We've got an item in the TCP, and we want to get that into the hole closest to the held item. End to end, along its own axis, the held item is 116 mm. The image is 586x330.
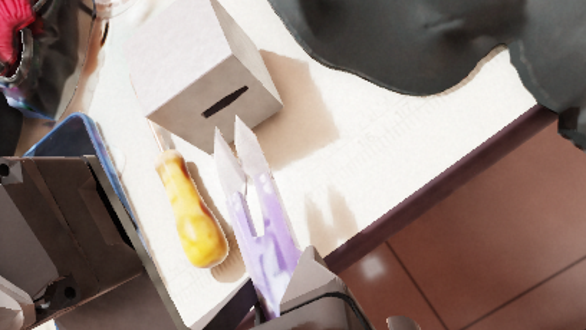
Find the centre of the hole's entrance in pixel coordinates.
(225, 102)
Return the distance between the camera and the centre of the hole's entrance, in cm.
25.5 cm
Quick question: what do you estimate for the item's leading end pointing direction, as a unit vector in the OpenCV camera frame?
[-0.32, -0.90, 0.28]
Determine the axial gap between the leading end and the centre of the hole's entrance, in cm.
2.26
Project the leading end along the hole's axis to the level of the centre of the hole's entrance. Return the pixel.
(212, 86)
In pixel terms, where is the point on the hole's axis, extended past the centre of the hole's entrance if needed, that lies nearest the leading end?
(238, 135)
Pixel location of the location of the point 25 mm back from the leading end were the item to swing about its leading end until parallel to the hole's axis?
(242, 161)
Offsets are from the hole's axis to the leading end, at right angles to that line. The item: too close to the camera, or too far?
Too close
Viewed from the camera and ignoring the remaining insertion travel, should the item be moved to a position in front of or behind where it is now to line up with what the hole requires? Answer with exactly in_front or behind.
behind
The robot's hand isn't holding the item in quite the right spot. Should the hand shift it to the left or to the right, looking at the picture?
It should shift it to the right.
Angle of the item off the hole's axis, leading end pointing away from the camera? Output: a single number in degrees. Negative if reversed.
-3
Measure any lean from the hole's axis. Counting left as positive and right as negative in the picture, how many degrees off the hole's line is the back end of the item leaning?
2°
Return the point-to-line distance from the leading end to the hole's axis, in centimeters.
1.59
